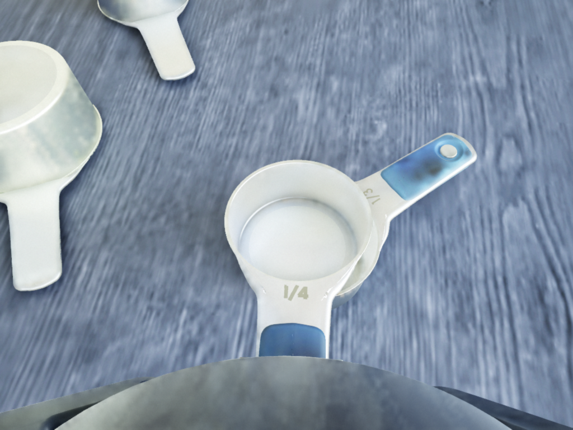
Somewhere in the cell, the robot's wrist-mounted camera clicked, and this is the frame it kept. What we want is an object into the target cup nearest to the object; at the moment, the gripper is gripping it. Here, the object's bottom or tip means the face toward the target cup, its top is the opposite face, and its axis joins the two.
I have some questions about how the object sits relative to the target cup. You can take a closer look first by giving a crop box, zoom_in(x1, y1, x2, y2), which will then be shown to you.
zoom_in(140, 110, 430, 400)
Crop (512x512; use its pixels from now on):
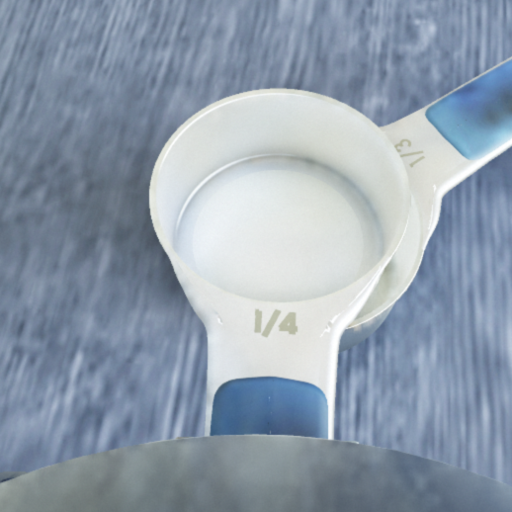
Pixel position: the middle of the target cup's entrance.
(305, 221)
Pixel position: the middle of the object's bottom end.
(277, 242)
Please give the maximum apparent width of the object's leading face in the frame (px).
213
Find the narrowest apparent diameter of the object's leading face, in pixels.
186
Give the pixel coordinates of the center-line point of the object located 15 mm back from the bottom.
(279, 211)
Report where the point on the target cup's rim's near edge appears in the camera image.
(302, 329)
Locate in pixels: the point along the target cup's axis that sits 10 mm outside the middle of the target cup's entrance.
(306, 203)
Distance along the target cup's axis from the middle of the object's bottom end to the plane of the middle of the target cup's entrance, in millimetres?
11.4 mm
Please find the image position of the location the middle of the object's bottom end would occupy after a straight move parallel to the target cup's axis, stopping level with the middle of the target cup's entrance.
(277, 262)
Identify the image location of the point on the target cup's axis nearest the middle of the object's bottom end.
(306, 200)
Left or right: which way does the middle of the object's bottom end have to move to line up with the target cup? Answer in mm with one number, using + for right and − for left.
7.1
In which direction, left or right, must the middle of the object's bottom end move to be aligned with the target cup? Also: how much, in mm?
7.1 mm right
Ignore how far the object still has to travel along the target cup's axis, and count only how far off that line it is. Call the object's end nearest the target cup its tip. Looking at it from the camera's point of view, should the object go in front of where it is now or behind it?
behind
